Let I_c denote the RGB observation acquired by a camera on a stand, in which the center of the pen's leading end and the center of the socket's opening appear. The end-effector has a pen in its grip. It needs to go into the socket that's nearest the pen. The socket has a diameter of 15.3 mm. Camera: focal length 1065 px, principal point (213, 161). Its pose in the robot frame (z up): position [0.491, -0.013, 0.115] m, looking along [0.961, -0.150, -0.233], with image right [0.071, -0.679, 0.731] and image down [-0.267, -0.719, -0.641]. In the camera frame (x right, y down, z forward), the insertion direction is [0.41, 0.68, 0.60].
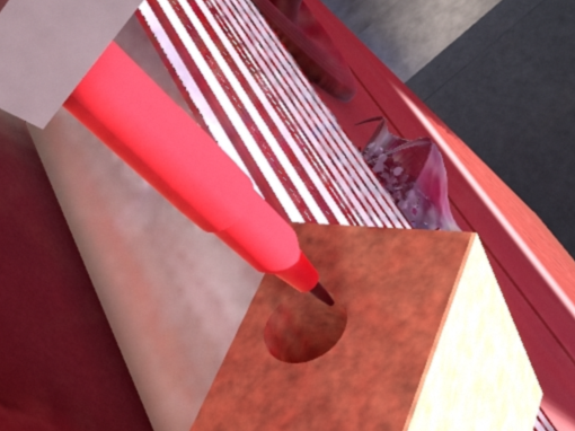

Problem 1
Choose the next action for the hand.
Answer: Swing the pen's back end 12 degrees to the right, pivoting on its leading end. Shift the pen 6.0 mm to the left. Then push it straight in.
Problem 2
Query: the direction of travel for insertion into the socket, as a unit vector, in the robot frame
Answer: [0.43, -0.86, -0.28]
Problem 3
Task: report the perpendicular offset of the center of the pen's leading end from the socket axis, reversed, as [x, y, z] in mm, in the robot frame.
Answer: [-0.9, 1.4, -5.7]
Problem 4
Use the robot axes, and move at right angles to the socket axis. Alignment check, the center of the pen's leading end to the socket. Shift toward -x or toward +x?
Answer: -x
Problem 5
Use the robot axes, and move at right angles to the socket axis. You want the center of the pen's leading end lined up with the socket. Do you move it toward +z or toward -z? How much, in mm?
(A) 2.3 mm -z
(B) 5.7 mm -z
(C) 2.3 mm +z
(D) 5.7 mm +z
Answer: B
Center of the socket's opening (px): (304, 325)
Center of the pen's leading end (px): (333, 304)
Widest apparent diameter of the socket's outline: 89 px
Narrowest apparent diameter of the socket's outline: 66 px
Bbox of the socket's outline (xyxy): [264, 290, 346, 363]
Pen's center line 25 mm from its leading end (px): (249, 225)
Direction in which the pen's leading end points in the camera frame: [0.59, 0.57, 0.57]
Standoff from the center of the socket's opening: 1.2 mm
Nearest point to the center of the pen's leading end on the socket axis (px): (302, 321)
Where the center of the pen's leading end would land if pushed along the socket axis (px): (335, 309)
